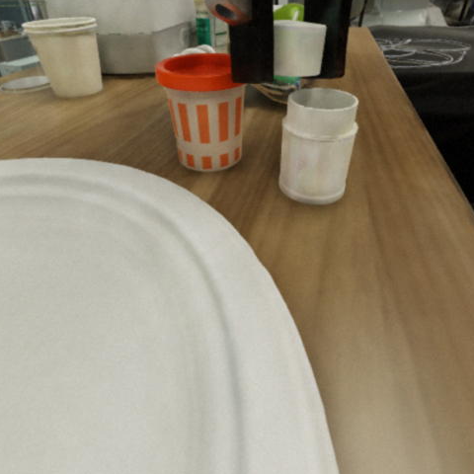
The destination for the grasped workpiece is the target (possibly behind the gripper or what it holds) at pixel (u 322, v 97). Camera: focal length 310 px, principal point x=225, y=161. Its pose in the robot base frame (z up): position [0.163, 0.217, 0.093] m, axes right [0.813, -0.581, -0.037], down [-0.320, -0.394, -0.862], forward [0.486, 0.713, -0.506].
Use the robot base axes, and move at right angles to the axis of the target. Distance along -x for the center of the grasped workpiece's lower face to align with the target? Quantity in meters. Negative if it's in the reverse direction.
-0.008
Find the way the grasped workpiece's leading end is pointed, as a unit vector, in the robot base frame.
[-0.13, -0.05, -0.99]
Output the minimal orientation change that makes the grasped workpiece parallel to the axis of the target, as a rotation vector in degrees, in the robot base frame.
[3, -7, 0]
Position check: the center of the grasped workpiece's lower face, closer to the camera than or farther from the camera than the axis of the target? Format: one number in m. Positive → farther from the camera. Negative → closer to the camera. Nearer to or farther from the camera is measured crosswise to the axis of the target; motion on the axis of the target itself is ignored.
0.006
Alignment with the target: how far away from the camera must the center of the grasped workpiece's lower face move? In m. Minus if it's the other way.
-0.006
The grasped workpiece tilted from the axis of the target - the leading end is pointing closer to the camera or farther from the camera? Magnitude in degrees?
closer, 7.2°
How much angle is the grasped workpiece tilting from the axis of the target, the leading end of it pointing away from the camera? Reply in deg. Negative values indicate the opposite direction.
-7.2
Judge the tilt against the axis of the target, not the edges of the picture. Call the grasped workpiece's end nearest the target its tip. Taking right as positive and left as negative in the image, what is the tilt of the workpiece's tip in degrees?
-2.7°
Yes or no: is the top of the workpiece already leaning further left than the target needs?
no
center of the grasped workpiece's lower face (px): x=282, y=70
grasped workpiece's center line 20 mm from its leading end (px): x=287, y=22
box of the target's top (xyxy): [288, 87, 358, 109]
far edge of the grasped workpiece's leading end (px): x=284, y=66
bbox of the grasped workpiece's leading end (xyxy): [246, 66, 319, 76]
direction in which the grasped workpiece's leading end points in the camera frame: [-0.04, 0.91, 0.41]
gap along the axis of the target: 0.010 m
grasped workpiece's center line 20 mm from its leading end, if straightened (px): x=285, y=22
